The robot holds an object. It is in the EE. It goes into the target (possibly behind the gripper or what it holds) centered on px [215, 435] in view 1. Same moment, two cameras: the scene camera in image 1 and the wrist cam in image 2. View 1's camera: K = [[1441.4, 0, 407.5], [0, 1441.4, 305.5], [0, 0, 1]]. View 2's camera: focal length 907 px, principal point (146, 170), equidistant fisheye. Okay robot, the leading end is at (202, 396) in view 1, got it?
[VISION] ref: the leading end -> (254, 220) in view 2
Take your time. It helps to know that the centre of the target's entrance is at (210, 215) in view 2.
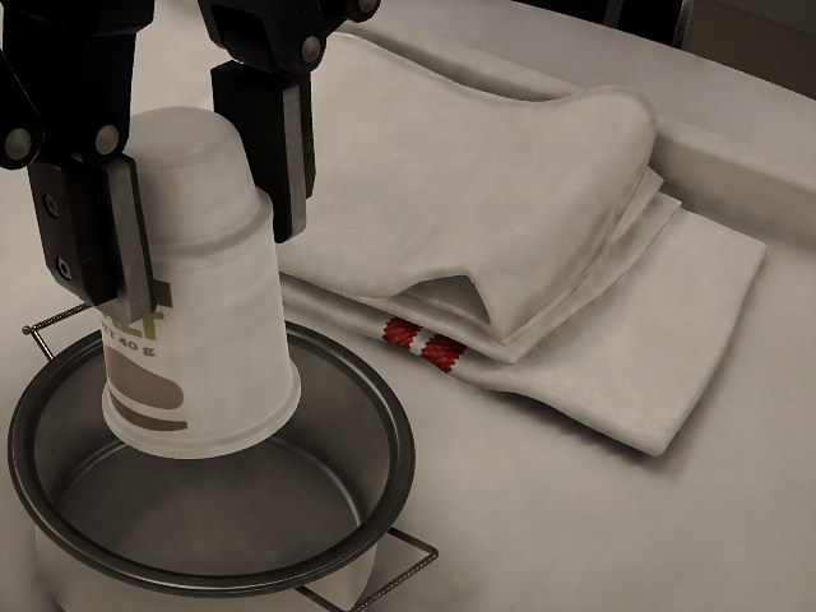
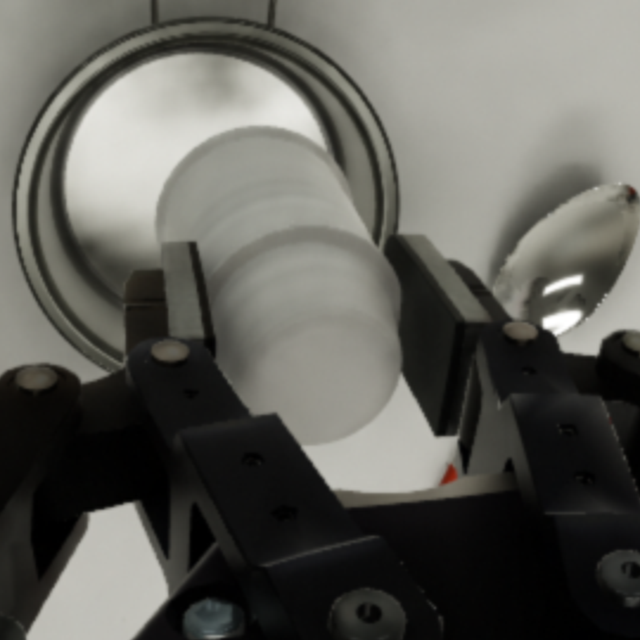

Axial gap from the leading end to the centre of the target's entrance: 20.3 mm
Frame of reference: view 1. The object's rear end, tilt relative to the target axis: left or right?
Left
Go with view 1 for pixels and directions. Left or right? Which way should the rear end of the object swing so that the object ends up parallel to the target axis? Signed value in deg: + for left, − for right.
-8.8
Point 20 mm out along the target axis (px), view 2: (216, 234)
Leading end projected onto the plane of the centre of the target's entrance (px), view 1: (198, 458)
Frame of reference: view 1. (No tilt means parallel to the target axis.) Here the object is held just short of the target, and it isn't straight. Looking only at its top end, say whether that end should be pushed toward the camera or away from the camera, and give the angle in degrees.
Toward the camera, 5.0°
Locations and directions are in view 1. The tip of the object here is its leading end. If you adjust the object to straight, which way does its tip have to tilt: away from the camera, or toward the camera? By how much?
Away from the camera, 5.0 degrees
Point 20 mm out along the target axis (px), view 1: (220, 374)
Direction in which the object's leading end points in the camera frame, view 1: [0.02, 0.83, 0.56]
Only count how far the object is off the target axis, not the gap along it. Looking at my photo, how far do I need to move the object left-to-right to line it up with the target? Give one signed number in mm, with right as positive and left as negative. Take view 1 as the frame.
+3.8 mm
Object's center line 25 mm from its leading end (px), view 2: (274, 267)
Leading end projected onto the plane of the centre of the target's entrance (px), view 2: (244, 201)
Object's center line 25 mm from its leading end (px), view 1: (191, 307)
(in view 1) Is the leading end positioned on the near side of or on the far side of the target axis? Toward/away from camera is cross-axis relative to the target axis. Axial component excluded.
Near side
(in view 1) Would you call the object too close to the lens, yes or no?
Yes
